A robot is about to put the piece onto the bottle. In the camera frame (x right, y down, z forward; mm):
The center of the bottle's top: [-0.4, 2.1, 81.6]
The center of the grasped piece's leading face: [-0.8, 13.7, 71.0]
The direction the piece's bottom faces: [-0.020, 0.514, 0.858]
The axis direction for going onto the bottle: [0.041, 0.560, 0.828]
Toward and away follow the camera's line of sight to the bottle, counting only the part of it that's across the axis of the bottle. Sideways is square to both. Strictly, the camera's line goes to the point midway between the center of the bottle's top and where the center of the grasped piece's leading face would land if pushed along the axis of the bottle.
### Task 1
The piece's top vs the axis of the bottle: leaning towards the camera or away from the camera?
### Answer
towards
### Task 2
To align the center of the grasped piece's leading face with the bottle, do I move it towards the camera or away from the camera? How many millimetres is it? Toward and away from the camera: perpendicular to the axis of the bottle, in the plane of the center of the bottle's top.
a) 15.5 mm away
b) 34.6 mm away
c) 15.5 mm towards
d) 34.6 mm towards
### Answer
a
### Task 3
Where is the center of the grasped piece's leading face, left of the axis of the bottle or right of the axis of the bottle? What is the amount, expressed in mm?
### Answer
left, 1.8 mm
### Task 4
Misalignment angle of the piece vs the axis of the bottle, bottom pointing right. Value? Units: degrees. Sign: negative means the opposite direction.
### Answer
-3.2
